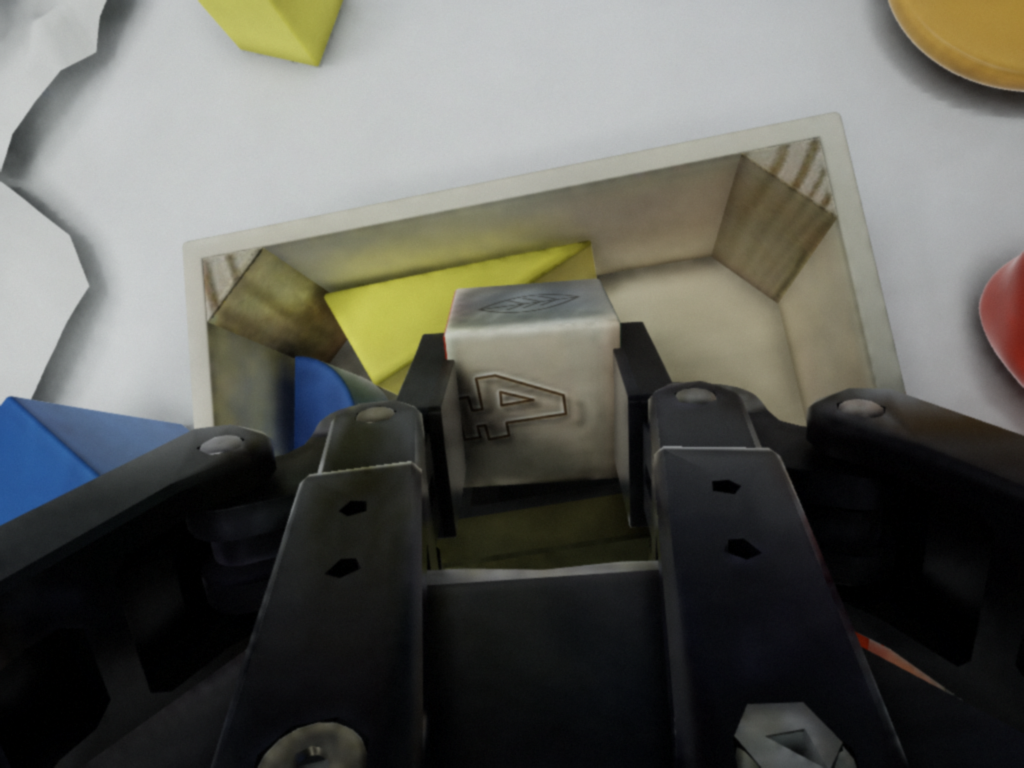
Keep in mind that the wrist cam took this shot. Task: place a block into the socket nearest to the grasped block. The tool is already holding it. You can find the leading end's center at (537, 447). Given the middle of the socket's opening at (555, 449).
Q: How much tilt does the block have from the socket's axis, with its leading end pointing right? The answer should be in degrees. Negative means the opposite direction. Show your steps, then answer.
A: Leading end at (537, 447)
20 mm back along its center line: (531, 352)
If it were straight, that would be at (515, 355)
The difference has a component of 16.5 px right
At about 5.33 px/mm, that's 16.5 / 5.33 = 3.1 mm
Its rear end leans asin(3.1 / 20) = 9° that way, so its leading end points left
Answer: -9

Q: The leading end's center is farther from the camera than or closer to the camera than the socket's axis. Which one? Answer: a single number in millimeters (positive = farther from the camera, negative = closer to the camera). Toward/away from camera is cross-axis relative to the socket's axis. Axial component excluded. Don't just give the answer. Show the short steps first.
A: Leading end at (537, 447), socket at (555, 449)
Gap along the axis ≈ 2.5 mm
Pushed straight in, it lands at (540, 458)
Its miss has a component of 5.4 px closer to the camera
Scale that way ≈ 2.39 px/mm
Offset = 5.4 / 2.39 = 2.3 mm
Answer: -2.3

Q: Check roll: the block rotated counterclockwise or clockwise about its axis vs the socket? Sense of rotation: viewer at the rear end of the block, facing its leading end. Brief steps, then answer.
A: Across its leading end, its midline runs from (463, 452) to (611, 442)
Matched to the socket, that would run from (464, 450) to (612, 444)
So it's rolled about 4° counterclockwise
Answer: counterclockwise
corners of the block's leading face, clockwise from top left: (467, 421), (602, 411), (623, 479), (459, 490)
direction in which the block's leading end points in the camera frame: [0.07, 0.93, 0.37]
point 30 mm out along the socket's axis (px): (523, 310)
